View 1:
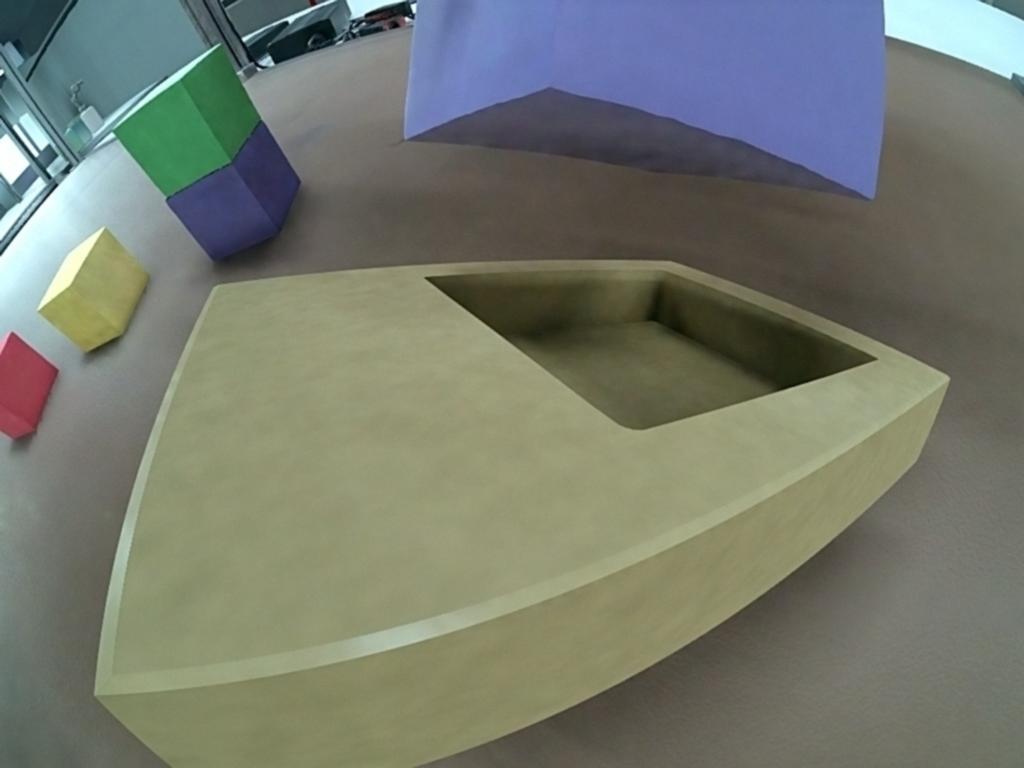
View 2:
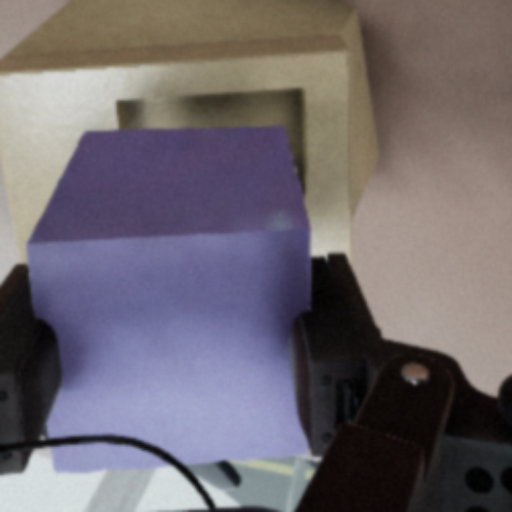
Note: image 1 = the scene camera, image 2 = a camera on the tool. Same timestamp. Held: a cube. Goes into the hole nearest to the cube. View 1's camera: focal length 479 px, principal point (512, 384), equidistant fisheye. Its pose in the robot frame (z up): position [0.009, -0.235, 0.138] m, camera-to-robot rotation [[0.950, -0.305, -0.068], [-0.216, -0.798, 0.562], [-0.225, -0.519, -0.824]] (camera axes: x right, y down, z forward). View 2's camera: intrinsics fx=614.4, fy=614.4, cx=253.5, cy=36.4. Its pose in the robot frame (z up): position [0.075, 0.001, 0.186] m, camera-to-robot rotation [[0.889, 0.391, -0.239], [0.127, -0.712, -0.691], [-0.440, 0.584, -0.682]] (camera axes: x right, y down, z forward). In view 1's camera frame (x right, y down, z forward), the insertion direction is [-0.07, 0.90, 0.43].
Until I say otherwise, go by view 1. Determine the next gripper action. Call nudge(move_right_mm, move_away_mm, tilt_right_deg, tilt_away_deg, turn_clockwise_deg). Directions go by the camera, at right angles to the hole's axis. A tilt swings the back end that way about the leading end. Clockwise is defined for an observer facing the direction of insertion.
nudge(7.8, 3.5, 0, -2, -3)
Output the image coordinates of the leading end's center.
(627, 152)
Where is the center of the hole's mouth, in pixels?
(654, 310)
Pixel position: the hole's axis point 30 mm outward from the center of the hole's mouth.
(677, 139)
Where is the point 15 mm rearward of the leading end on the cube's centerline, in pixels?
(635, 64)
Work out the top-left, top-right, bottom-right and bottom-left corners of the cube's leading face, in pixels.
(401, 142), (545, 90), (876, 204), (653, 173)
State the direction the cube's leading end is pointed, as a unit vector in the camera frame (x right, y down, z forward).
[-0.08, 0.92, 0.39]
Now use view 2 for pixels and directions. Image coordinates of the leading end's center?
(188, 212)
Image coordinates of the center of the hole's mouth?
(217, 176)
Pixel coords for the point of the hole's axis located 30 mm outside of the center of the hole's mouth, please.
(214, 225)
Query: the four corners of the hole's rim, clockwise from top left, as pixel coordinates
(114, 99), (305, 87), (310, 246), (135, 258)
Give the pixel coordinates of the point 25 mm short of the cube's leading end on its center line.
(183, 261)
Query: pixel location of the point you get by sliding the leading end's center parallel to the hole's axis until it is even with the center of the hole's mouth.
(193, 170)
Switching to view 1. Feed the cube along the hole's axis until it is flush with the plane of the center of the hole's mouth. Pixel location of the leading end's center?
(609, 308)
